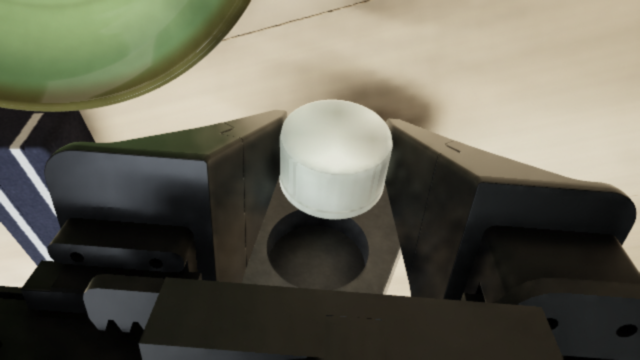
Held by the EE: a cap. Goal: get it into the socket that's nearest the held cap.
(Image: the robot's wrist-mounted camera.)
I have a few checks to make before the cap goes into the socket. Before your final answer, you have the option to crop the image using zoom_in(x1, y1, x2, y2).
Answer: zoom_in(190, 110, 440, 360)
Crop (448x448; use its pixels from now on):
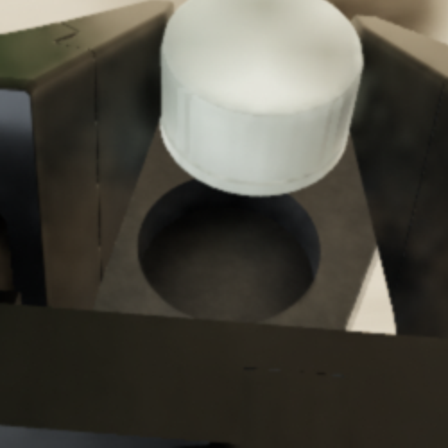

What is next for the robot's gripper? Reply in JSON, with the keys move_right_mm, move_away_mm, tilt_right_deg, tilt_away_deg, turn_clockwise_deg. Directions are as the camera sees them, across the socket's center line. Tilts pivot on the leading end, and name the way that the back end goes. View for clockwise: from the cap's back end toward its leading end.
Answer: {"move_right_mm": -2.5, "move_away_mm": -1.9, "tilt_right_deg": 0, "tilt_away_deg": 1, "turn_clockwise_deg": 0}
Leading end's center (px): (254, 123)
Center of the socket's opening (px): (229, 244)
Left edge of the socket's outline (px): (138, 235)
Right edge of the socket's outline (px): (320, 253)
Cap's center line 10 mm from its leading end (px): (258, 82)
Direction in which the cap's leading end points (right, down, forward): [-0.06, 0.68, 0.74]
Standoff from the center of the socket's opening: 33.1 mm
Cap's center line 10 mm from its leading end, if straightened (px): (258, 82)
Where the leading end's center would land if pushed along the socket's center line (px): (242, 237)
